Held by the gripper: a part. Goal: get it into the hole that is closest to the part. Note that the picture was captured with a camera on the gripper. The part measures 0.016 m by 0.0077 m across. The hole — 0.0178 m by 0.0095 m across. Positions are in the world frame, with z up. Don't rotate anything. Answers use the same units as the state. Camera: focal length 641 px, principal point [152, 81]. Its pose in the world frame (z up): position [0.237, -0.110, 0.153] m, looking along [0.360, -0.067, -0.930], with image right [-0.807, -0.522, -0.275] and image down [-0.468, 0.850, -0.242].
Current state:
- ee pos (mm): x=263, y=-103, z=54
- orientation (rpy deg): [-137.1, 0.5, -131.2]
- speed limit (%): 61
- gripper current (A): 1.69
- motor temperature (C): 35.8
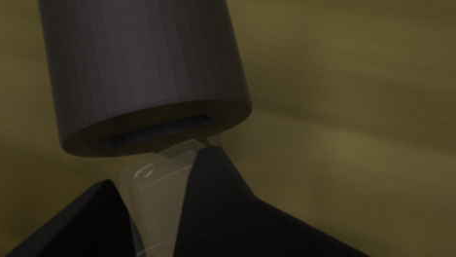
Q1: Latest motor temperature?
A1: 35.8 C
